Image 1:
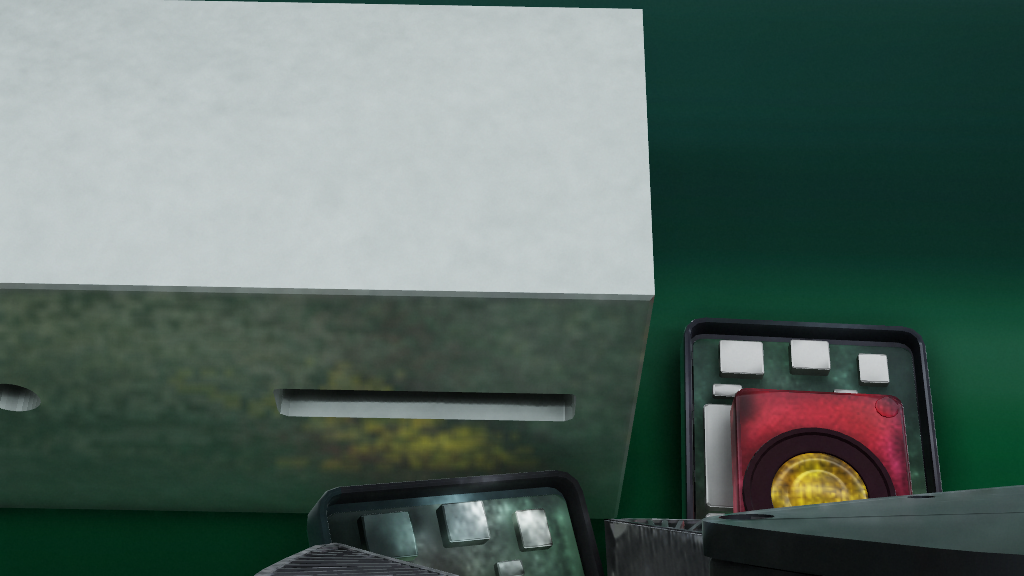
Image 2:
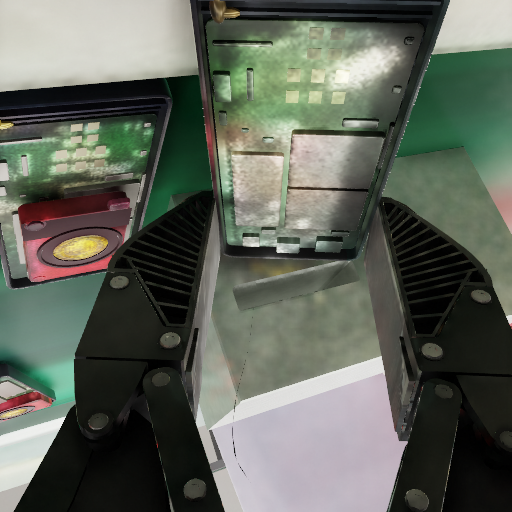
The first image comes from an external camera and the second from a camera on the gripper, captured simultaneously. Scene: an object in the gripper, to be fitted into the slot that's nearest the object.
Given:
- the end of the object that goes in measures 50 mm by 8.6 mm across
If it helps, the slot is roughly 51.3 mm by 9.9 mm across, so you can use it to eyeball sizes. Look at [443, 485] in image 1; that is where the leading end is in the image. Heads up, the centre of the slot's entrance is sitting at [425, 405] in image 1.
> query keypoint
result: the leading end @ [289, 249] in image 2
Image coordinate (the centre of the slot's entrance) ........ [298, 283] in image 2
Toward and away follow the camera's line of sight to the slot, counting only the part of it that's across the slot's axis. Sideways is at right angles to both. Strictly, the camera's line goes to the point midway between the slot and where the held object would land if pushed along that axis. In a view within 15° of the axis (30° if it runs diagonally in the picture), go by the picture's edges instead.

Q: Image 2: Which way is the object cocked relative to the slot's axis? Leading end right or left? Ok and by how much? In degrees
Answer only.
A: right, 13.4 degrees
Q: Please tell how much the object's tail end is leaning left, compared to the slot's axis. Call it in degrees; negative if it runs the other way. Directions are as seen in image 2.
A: 13.4
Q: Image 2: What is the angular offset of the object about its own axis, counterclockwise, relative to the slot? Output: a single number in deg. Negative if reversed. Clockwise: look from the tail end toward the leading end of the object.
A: -22.5
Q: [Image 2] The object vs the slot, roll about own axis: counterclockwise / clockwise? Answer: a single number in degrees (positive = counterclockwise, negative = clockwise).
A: -22.5
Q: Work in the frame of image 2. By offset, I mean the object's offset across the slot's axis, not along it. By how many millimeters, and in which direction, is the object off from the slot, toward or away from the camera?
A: 3.1 mm away from the camera
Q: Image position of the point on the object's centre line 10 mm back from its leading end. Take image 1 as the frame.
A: [455, 540]
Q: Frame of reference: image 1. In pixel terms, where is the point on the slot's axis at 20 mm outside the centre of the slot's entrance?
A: [419, 512]
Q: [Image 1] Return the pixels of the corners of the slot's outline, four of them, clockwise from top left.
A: [272, 388], [576, 394], [573, 421], [279, 416]
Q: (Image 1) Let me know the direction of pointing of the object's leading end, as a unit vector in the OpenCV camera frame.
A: [-0.23, -0.88, 0.43]
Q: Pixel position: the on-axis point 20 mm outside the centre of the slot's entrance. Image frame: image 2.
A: [316, 261]
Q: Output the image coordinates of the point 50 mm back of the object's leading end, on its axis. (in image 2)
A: [297, 167]
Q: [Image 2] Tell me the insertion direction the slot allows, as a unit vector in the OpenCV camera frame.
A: [-0.26, 0.42, 0.87]
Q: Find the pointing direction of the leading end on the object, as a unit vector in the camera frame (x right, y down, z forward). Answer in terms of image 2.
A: [0.01, 0.46, 0.89]
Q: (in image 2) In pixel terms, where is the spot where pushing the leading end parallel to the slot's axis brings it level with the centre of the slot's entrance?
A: [281, 261]
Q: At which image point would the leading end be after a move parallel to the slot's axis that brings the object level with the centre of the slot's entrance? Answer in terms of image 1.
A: [445, 432]
